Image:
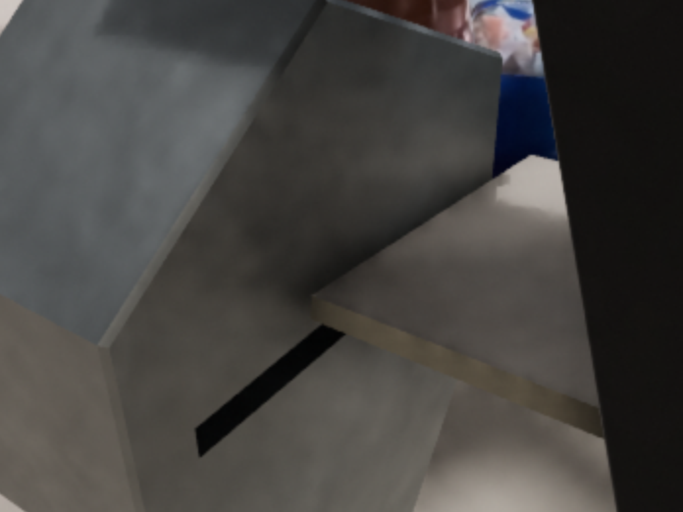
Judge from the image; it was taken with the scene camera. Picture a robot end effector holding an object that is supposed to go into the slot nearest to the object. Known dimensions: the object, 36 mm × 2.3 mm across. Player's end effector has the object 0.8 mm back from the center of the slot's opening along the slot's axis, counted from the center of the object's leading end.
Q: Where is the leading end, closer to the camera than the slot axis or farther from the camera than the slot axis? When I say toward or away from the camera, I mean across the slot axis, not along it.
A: farther
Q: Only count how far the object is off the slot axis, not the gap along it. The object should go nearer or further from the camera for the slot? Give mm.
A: Nearer, 8.0 mm.
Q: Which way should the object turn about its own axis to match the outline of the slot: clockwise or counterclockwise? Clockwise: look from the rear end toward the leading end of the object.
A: counterclockwise
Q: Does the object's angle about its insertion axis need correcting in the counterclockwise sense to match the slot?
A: Yes.
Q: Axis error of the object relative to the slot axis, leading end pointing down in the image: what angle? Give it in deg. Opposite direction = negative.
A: 1
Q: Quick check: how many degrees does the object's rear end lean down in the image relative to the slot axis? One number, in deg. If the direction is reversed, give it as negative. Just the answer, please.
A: -1
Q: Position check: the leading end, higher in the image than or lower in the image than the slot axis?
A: higher
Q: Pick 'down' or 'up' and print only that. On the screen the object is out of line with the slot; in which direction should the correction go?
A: down
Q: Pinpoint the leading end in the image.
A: x=431, y=229
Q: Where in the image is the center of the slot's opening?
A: x=336, y=327
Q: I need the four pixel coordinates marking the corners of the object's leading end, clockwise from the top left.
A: x=311, y=295, x=531, y=154, x=527, y=175, x=310, y=319
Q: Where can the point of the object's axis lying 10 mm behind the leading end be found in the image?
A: x=531, y=261
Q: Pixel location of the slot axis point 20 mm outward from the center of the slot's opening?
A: x=545, y=415
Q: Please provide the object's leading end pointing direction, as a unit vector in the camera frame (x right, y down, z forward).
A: [-0.70, -0.39, 0.60]
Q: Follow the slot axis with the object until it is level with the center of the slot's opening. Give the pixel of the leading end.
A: x=423, y=226
